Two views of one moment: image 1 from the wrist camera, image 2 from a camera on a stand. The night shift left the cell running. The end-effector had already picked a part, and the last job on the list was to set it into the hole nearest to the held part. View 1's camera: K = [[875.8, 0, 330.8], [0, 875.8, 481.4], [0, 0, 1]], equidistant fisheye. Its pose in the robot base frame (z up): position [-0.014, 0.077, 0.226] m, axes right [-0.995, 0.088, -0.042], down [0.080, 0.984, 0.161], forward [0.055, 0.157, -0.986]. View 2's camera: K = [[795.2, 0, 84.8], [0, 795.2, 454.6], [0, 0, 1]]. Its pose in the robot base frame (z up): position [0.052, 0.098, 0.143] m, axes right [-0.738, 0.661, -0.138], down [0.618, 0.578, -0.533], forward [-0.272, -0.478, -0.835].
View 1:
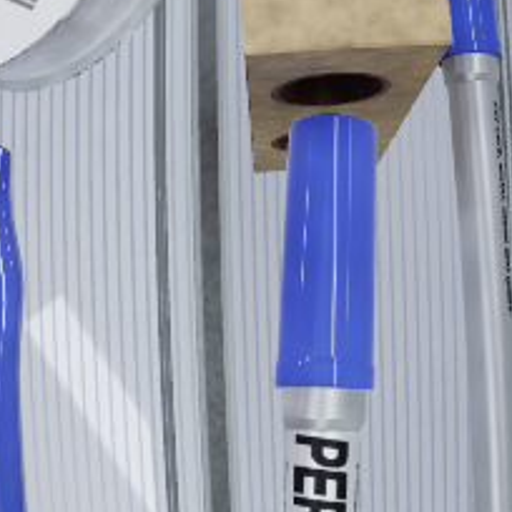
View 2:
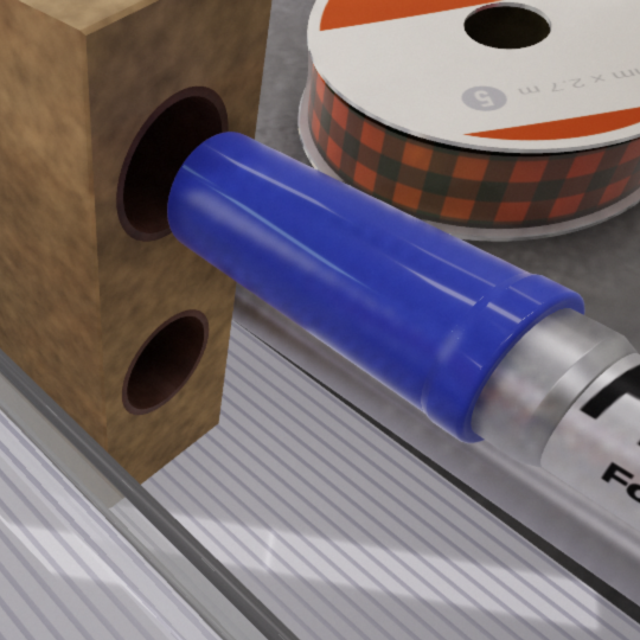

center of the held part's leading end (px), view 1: (333, 127)
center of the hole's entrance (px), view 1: (330, 90)
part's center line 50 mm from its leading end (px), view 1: (323, 406)
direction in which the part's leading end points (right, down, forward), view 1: [0.03, -1.00, -0.05]
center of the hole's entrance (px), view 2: (174, 168)
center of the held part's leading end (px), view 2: (211, 189)
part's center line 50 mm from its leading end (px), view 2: (549, 389)
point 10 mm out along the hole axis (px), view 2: (228, 198)
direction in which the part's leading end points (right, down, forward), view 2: [-0.55, -0.58, 0.60]
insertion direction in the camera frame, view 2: [-0.66, -0.58, 0.48]
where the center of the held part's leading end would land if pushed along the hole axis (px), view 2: (172, 168)
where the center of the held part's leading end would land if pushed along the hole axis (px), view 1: (329, 90)
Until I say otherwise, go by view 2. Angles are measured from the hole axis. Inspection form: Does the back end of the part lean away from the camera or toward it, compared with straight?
The back end leans 9.2° toward the camera.
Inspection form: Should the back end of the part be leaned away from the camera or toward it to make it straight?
The back end should be leaned 9.2° away from the camera.
